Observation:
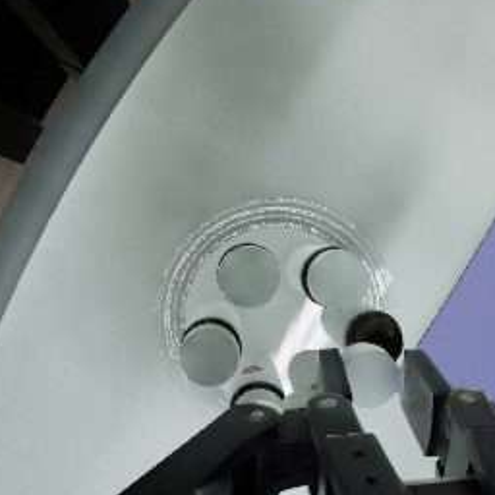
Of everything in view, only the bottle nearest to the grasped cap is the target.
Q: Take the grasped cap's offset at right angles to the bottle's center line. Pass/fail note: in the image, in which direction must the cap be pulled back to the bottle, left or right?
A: Right
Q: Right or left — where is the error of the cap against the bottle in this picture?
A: Left
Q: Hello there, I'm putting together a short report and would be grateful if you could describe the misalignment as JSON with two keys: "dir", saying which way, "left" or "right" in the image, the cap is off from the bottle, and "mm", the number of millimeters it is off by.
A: {"dir": "left", "mm": 10.0}
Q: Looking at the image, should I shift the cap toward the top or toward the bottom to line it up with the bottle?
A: Shift it toward the top of the image.
